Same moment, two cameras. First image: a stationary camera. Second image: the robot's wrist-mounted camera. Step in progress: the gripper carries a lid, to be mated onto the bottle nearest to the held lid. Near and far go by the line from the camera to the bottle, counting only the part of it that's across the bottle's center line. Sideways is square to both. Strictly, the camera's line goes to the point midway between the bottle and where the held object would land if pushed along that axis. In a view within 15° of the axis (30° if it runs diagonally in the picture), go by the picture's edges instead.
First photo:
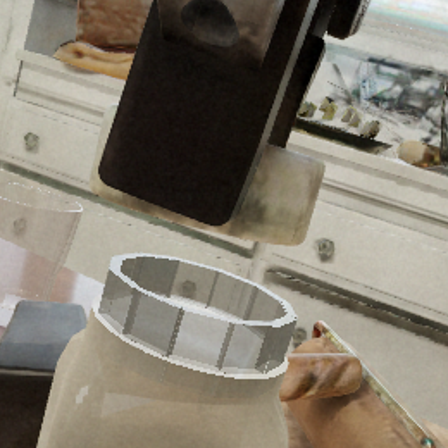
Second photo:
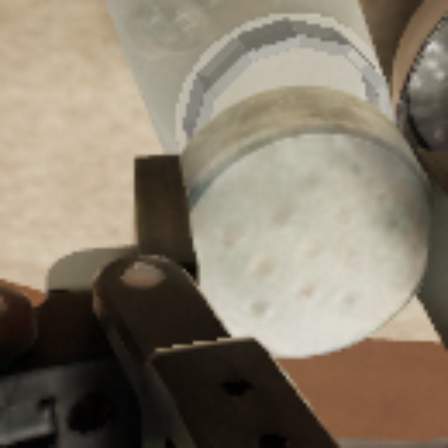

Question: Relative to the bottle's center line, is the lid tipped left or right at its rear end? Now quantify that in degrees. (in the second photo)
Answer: left, 5 degrees
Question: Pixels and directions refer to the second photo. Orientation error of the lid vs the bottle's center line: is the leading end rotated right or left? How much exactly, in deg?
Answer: right, 5 degrees
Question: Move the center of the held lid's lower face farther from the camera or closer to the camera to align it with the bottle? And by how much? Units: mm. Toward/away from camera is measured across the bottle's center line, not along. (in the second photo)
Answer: closer, 3.2 mm
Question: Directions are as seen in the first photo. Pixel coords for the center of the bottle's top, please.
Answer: [203, 286]
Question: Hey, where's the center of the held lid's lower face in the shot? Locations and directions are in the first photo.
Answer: [194, 216]
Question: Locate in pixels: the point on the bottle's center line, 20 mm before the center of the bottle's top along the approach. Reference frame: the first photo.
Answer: [235, 179]
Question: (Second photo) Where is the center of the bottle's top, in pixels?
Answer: [296, 136]
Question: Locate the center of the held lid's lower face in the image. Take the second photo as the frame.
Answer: [291, 199]
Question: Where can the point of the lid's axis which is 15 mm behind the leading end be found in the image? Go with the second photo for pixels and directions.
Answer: [308, 249]
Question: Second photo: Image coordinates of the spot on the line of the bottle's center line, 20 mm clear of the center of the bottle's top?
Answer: [330, 191]
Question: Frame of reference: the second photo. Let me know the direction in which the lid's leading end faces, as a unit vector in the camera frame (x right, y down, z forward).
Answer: [-0.02, -0.48, 0.88]
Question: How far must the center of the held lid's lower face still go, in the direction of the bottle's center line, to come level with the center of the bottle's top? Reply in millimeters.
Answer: 11.0 mm
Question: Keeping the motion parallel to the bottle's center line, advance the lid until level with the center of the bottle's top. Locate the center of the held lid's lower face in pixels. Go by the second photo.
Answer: [274, 169]
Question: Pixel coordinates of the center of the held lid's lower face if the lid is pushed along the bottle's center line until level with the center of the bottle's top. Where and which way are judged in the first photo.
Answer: [177, 272]
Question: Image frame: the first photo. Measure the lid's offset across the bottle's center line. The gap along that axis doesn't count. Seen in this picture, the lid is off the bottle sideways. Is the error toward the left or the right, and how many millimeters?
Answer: Toward the left, 5.1 mm
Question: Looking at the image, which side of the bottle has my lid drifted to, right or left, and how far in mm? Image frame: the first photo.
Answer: Left, 5.1 mm
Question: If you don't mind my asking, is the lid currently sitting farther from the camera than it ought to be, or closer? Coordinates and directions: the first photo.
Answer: farther
